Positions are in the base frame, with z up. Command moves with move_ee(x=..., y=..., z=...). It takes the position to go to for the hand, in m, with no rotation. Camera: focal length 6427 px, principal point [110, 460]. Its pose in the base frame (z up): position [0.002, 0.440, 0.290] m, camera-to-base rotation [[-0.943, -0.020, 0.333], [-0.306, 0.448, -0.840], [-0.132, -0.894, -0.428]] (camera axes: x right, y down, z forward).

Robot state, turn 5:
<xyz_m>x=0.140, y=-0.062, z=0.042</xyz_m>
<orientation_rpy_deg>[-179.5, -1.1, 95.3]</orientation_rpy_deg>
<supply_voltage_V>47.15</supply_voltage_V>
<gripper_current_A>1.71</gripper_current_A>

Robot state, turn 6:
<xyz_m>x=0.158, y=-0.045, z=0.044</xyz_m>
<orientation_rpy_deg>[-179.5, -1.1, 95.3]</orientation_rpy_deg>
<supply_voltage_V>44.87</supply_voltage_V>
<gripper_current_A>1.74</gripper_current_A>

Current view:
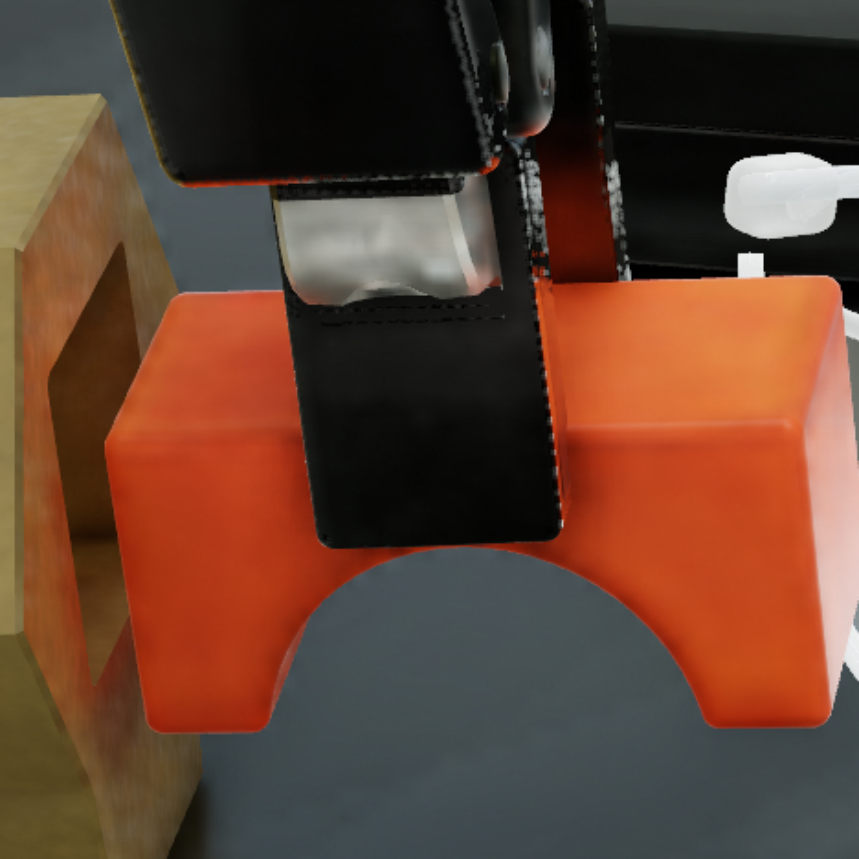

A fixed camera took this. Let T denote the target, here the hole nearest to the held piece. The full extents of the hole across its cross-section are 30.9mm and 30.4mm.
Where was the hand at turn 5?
x=0.140, y=-0.062, z=0.042
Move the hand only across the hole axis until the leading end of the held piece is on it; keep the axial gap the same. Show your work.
Now at x=0.158, y=-0.045, z=0.044
Move by x=0.000, y=-0.004, z=0.003
x: 0.158 + 0.000 = 0.158
y: -0.045 - 0.004 = -0.049
z: 0.044 + 0.003 = 0.047
Final answer: move_ee(x=0.158, y=-0.049, z=0.047)
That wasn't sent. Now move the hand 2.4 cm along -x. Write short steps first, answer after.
Now at x=0.158, y=-0.045, z=0.044
Move by x=-0.024, y=0.000, z=0.000
x: 0.158 - 0.024 = 0.134
y: -0.045 + 0.000 = -0.045
z: 0.044 + 0.000 = 0.044
Final answer: move_ee(x=0.134, y=-0.045, z=0.044)
